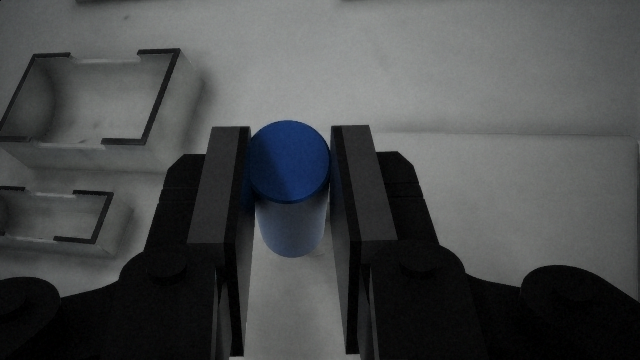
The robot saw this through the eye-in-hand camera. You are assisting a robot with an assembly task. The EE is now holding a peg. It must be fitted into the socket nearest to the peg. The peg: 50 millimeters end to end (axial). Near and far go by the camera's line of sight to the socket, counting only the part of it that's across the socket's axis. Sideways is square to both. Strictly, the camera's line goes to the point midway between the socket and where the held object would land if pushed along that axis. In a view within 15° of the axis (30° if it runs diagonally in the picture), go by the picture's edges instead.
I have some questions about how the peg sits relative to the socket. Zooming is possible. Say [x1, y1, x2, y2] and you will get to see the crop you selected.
[110, 60, 410, 360]
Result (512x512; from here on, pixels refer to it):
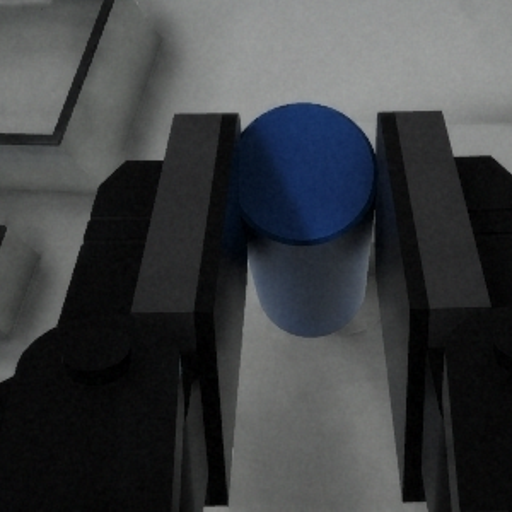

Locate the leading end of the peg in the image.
(311, 284)

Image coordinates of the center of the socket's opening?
(349, 285)

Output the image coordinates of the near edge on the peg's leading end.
(342, 328)

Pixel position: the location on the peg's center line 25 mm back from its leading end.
(308, 237)

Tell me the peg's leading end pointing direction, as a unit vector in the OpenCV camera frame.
[-0.03, 0.30, 0.95]

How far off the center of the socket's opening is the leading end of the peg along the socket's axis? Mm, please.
19.1 mm

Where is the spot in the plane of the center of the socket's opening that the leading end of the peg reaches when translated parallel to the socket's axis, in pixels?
(352, 334)

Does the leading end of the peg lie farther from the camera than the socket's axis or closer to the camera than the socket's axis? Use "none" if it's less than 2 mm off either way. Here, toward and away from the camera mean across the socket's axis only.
Closer

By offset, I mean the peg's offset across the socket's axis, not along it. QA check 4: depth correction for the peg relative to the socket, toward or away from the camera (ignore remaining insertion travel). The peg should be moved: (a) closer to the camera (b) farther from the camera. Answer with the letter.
b

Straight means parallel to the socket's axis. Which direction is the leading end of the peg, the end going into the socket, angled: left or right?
left

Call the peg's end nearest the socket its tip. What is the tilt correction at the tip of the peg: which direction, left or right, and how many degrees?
Right, 9°

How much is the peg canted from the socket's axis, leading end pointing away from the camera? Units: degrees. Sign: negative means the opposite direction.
22

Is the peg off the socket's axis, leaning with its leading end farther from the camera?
Yes
